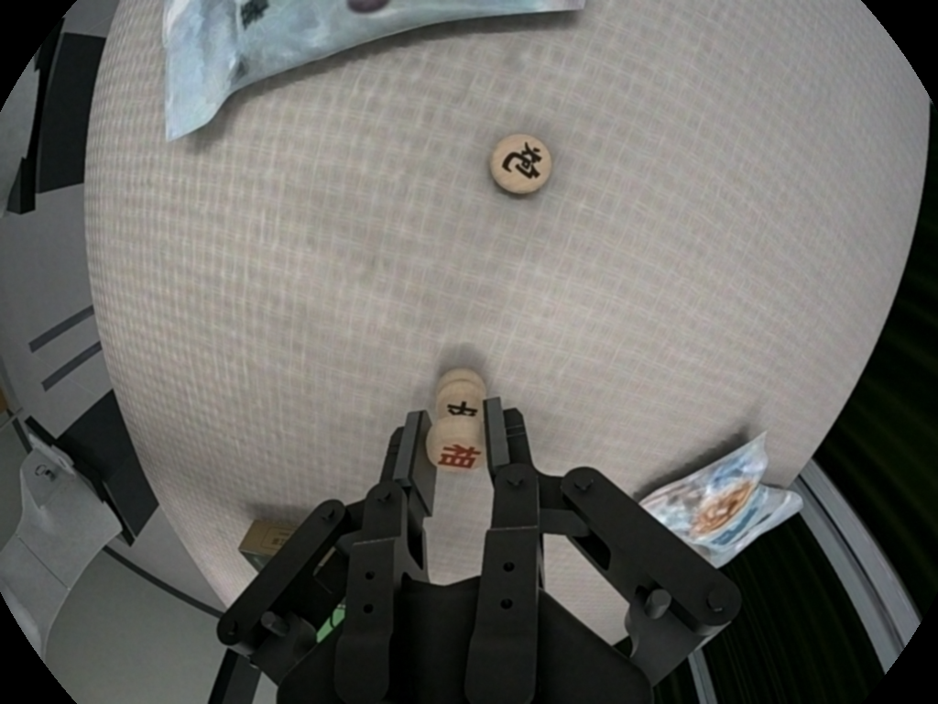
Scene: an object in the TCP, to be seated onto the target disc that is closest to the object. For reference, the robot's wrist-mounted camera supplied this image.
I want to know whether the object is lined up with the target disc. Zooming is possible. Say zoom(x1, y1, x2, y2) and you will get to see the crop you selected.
zoom(370, 300, 570, 500)
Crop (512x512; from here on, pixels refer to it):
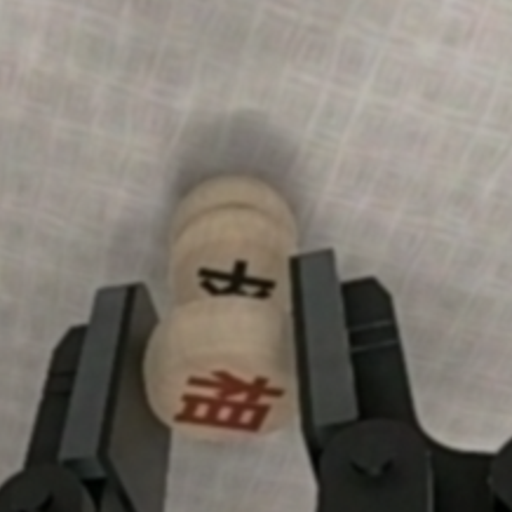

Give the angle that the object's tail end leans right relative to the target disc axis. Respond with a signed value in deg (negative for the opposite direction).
5

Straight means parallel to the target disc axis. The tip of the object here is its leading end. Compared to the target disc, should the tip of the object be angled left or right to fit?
Right.

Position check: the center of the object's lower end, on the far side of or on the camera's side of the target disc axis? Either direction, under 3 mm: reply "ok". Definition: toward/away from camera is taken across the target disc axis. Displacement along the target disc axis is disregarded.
Camera's side

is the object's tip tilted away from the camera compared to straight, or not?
no

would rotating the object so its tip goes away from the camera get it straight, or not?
yes
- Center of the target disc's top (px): (234,291)
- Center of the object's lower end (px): (227,342)
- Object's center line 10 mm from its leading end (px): (229,396)
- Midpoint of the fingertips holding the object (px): (229,342)
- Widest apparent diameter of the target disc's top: 129 px
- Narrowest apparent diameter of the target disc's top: 102 px
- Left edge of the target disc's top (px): (170,285)
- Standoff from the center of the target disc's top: 28 mm
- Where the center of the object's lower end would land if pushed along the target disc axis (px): (235,241)
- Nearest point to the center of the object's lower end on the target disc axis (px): (226,394)
